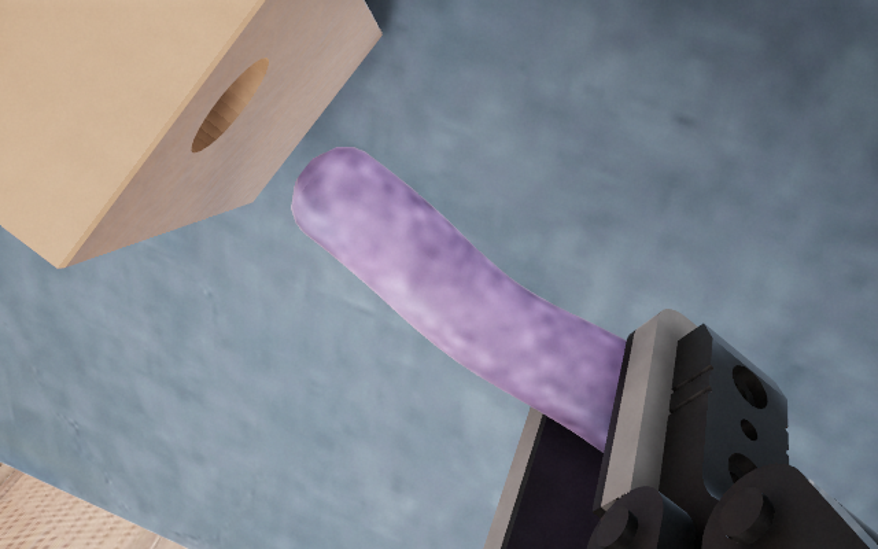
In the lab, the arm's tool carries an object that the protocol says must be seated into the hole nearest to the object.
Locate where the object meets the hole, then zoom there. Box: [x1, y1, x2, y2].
[100, 0, 620, 520]
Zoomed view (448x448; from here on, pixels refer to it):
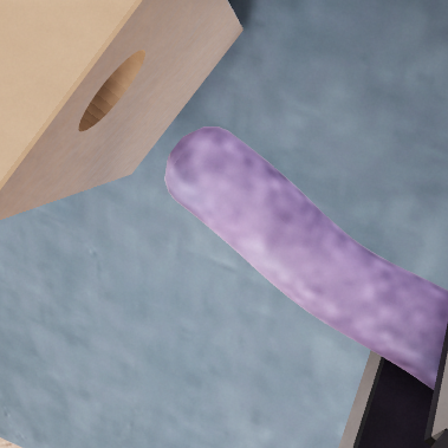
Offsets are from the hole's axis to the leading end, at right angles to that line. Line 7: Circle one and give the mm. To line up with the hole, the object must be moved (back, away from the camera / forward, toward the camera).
Back, away from the camera, 2.9 mm
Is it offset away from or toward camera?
Toward
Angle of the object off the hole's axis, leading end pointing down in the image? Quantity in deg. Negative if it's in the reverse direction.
-1
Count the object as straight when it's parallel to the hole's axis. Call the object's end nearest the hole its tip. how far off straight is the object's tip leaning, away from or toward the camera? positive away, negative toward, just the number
-4°
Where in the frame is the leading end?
x=177, y=143
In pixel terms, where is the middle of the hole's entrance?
x=112, y=91
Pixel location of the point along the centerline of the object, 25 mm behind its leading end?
x=290, y=237
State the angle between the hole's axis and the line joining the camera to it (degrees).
78 degrees
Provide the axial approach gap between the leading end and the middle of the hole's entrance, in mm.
14.1 mm
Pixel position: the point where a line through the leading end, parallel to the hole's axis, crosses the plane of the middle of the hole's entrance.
x=109, y=89
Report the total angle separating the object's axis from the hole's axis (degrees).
4 degrees
